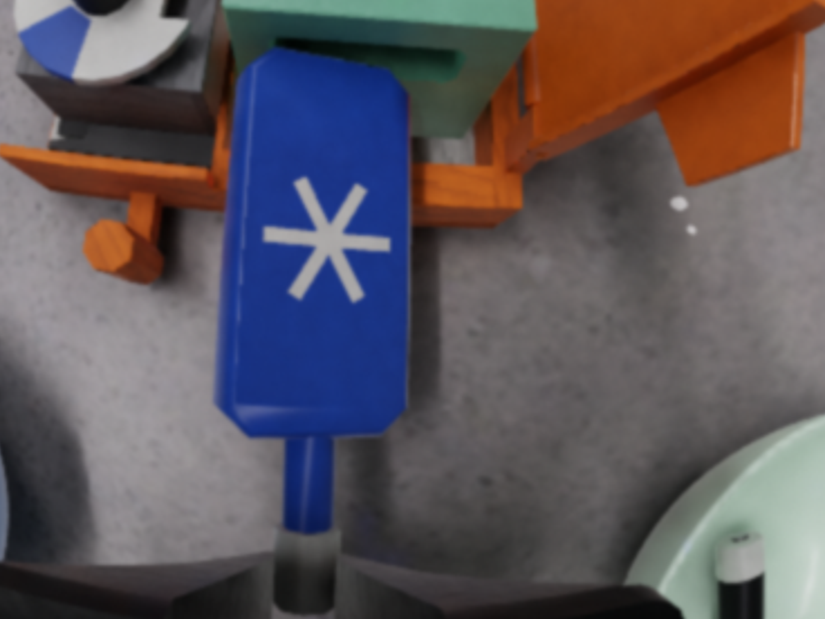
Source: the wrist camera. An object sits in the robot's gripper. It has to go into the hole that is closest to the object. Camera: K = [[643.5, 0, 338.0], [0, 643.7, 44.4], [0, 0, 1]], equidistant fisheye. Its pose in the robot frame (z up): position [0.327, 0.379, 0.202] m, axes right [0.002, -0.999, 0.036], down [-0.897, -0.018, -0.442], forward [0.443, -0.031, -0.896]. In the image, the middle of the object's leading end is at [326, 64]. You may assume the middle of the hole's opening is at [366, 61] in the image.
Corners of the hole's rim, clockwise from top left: [268, 36], [469, 50], [453, 83], [272, 70]
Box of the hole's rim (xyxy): [268, 36, 469, 83]
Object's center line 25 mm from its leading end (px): [321, 167]
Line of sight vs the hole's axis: 65°
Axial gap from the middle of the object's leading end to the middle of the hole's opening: 1 mm
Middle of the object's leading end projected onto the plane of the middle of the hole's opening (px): [326, 59]
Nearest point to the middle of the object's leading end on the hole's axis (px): [366, 66]
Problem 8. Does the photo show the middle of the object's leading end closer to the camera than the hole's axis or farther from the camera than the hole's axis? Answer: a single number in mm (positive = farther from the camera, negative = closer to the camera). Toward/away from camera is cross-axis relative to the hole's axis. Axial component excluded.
0
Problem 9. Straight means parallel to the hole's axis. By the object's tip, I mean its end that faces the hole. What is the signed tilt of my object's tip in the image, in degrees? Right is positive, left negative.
-2°
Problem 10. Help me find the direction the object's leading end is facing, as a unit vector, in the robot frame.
[1.00, -0.03, 0.02]
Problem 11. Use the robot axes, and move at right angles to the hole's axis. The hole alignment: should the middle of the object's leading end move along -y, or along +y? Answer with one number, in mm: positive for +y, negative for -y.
-9
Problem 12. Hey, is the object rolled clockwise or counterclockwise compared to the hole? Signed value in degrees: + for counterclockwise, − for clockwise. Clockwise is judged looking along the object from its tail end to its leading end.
-20
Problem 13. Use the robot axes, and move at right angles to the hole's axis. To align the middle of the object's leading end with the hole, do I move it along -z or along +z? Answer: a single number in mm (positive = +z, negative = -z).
1
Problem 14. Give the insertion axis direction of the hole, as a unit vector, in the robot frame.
[1.00, -0.06, 0.00]
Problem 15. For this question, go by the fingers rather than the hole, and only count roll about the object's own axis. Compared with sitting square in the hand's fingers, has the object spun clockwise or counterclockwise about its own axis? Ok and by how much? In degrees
19° clockwise
